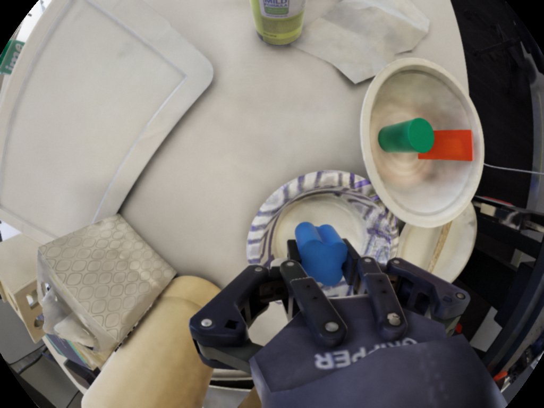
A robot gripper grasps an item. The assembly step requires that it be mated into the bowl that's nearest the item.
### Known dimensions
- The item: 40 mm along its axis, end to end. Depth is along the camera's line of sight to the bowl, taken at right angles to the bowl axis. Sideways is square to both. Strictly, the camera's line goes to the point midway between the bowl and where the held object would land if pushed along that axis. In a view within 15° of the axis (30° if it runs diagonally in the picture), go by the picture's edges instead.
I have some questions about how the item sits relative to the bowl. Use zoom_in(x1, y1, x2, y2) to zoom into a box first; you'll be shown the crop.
zoom_in(160, 70, 430, 340)
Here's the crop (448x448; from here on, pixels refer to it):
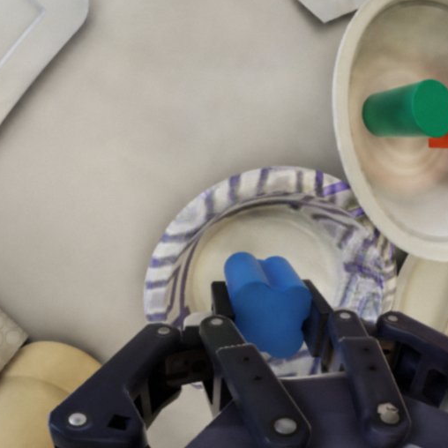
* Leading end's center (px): (255, 286)
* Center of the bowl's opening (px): (281, 308)
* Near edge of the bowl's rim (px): (236, 203)
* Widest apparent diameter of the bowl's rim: 222 px
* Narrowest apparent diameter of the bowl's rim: 196 px
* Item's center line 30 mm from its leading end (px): (265, 312)
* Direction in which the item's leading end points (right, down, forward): [0.02, -0.22, 0.98]
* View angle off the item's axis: 25°
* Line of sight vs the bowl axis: 29°
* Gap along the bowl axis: 2 mm
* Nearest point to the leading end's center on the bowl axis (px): (281, 309)

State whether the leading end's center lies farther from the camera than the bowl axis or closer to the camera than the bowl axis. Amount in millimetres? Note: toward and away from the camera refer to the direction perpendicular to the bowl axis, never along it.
Closer, 20 mm

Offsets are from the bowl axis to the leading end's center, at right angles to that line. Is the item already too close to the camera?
Yes
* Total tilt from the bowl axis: 1°
